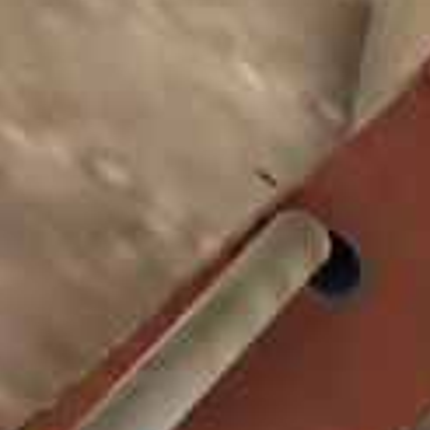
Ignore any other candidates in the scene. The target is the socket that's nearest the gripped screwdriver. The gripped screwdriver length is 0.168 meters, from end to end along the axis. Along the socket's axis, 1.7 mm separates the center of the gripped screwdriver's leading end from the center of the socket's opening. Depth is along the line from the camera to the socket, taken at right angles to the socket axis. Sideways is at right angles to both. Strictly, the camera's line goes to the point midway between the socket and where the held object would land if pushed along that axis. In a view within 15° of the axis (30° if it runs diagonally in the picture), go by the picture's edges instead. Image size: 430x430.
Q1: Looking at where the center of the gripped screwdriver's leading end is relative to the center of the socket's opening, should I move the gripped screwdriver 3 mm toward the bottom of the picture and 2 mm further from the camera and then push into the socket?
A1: Yes. It's already straight, so go ahead.
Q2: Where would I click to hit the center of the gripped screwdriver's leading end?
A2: [304, 235]
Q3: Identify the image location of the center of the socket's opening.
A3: [326, 262]
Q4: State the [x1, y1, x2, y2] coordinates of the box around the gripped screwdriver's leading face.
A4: [275, 205, 334, 263]
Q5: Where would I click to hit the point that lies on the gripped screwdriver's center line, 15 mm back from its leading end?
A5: [218, 321]
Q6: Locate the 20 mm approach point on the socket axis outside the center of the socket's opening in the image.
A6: [208, 378]
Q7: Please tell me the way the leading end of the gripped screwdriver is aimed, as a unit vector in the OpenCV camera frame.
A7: [0.60, -0.56, 0.58]
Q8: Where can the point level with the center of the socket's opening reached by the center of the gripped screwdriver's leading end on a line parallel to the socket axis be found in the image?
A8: [314, 225]
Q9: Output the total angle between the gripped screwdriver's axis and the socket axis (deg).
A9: 1°
